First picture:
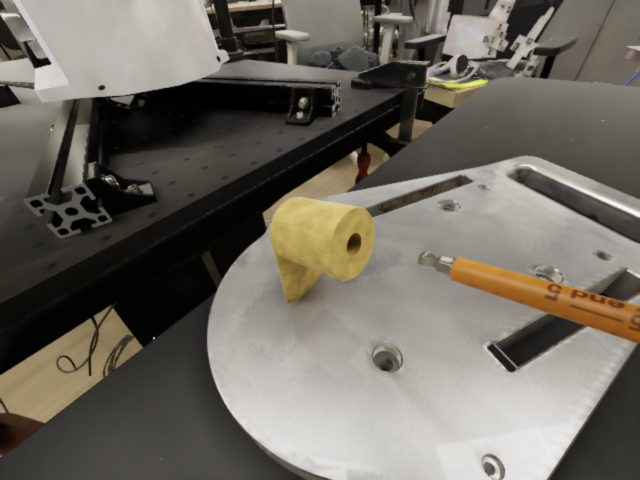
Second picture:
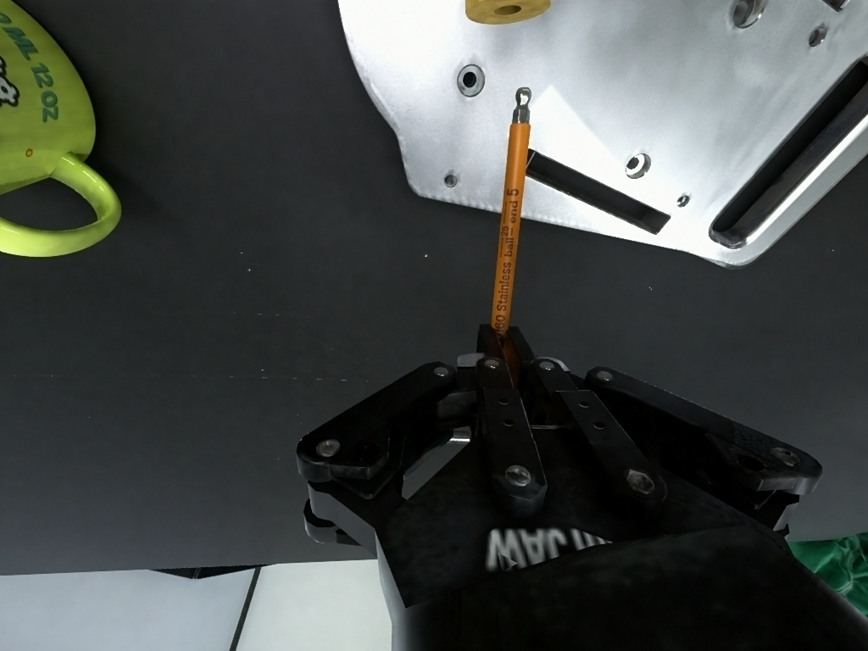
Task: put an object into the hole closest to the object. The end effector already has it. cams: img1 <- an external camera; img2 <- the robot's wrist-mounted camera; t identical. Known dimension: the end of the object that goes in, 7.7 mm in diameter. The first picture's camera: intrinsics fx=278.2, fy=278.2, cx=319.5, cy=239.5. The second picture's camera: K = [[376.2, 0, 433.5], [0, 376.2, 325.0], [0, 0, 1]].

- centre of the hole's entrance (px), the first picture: (354, 244)
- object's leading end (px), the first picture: (420, 258)
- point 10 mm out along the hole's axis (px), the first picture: (377, 251)
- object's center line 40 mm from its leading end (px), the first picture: (574, 305)
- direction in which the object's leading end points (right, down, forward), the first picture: [-0.66, -0.23, 0.71]
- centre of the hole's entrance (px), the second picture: (507, 10)
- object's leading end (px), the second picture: (524, 88)
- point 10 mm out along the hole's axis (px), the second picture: (506, 47)
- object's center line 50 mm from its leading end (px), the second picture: (509, 228)
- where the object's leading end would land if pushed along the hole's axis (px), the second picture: (527, 14)
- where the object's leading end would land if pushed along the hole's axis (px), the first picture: (367, 244)
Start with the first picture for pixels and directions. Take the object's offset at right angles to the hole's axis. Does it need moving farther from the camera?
No.
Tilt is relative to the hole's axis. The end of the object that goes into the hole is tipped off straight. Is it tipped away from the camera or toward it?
away
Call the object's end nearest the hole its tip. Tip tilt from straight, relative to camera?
5° away from the camera.
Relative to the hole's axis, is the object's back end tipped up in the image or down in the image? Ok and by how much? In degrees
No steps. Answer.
down, 2 degrees
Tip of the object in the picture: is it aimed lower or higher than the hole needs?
higher
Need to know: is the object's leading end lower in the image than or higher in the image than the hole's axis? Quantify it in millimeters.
higher, 1.5 mm
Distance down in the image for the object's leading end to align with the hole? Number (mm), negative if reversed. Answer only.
+1.5
